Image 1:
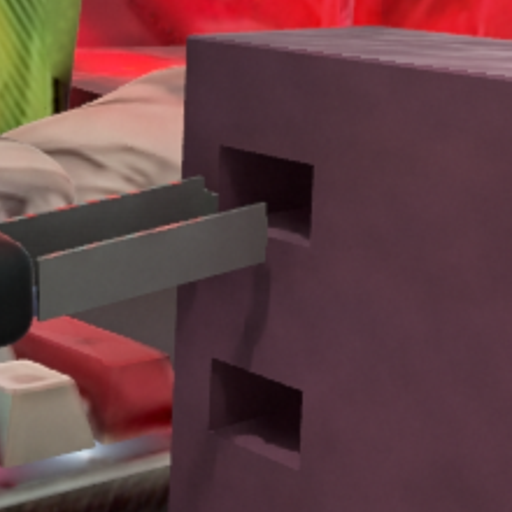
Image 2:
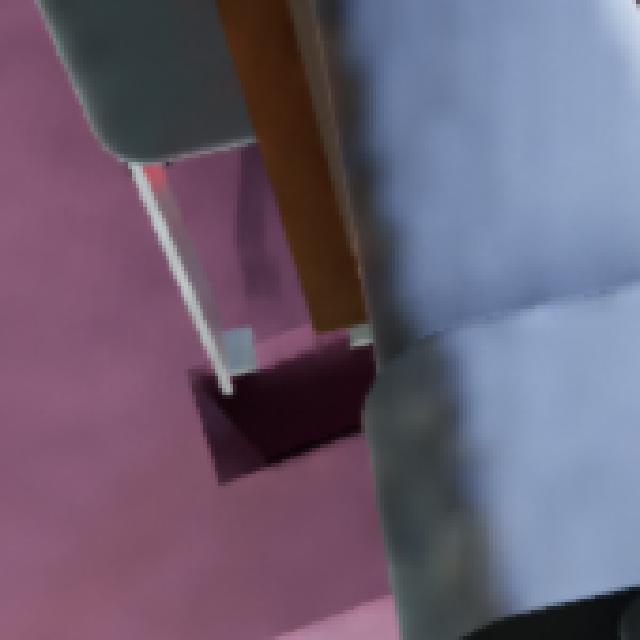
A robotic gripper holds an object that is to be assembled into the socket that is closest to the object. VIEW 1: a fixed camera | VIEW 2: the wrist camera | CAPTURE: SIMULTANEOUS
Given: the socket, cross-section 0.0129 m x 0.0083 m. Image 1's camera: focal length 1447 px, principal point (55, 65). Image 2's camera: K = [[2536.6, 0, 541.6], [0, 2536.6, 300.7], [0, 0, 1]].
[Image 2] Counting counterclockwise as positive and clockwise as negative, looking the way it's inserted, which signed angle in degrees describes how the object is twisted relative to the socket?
-5°
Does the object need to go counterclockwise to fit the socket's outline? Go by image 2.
Yes
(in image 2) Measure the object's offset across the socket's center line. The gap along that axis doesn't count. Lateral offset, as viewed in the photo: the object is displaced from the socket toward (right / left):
Right
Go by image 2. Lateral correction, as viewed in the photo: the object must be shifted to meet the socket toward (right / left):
Left
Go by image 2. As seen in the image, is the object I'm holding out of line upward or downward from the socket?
upward
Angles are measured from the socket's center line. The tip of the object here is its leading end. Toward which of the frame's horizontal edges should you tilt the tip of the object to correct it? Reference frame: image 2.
Toward the top edge
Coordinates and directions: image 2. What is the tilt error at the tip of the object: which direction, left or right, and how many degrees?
Left, 5°
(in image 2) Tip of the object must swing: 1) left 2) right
2
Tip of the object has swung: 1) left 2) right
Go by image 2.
1
